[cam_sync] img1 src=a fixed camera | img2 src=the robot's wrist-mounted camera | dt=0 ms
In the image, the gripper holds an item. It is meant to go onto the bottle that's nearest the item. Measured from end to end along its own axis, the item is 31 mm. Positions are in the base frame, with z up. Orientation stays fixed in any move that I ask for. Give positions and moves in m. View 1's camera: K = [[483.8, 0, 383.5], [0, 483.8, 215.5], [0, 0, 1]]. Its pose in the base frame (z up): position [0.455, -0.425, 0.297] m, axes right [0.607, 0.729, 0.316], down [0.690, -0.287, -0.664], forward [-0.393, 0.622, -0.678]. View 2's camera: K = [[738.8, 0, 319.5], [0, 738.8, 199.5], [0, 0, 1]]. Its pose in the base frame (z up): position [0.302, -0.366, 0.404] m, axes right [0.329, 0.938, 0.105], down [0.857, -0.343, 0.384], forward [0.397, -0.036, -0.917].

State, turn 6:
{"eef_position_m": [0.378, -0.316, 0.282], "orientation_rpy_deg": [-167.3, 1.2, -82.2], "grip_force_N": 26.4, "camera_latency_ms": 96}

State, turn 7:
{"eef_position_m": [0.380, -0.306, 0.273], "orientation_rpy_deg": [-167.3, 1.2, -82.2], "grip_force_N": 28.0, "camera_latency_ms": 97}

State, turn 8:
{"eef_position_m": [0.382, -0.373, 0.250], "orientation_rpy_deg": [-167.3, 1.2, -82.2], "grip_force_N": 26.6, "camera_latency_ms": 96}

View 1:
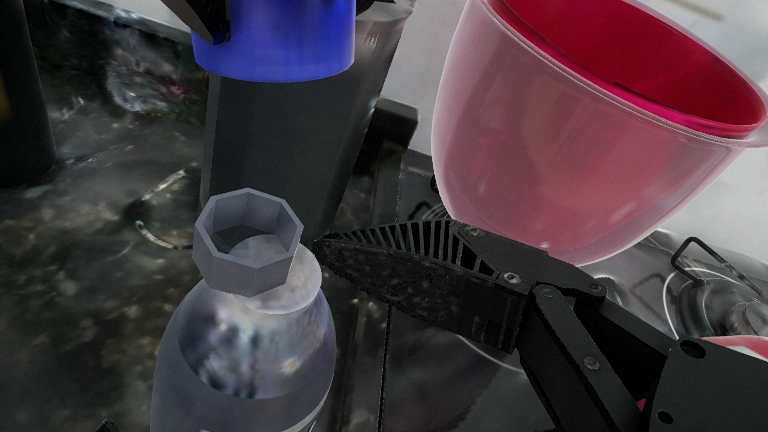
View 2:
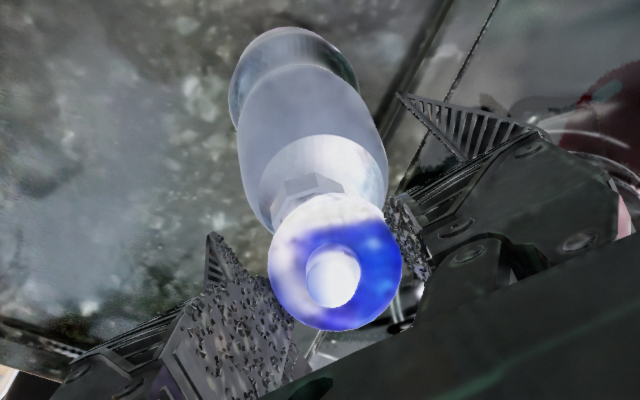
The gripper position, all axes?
[0.382, -0.373, 0.250]
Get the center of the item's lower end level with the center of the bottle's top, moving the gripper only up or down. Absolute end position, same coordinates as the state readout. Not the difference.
[0.382, -0.373, 0.212]
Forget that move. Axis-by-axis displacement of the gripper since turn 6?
[0.004, -0.057, -0.032]
